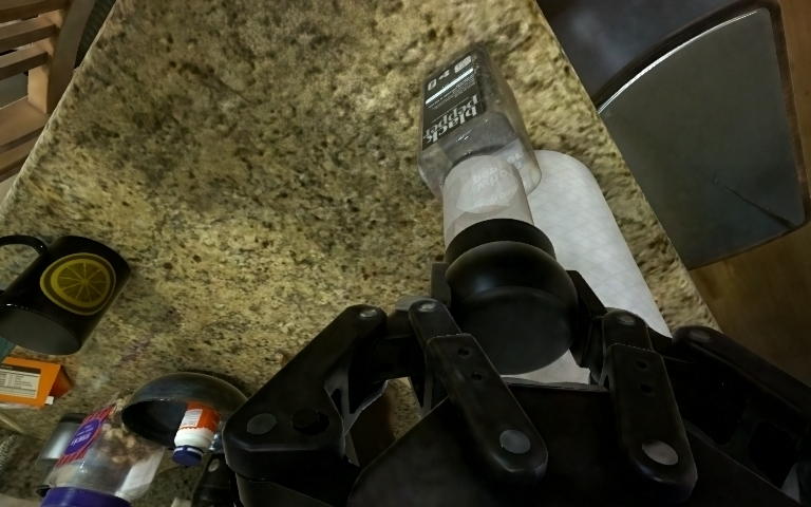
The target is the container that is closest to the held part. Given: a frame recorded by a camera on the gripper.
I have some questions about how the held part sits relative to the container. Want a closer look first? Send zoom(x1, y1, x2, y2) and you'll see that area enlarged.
zoom(360, 160, 620, 420)
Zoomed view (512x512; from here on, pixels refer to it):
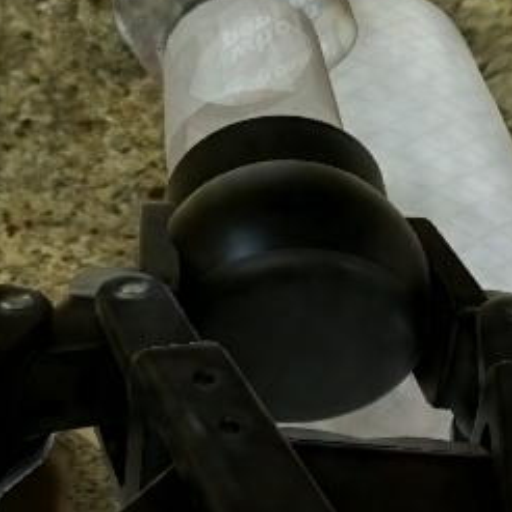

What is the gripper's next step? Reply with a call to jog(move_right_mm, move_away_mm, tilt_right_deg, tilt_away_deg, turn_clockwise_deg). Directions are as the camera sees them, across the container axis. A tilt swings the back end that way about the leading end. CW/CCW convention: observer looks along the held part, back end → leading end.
jog(-2.1, -0.6, 1, 6, 0)
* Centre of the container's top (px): [255, 159]
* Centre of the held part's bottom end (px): [271, 204]
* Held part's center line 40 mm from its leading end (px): [291, 341]
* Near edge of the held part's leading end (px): [258, 115]
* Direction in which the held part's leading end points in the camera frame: [0.09, -0.61, 0.79]
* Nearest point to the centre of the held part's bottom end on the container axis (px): [261, 204]
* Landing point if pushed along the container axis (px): [264, 160]
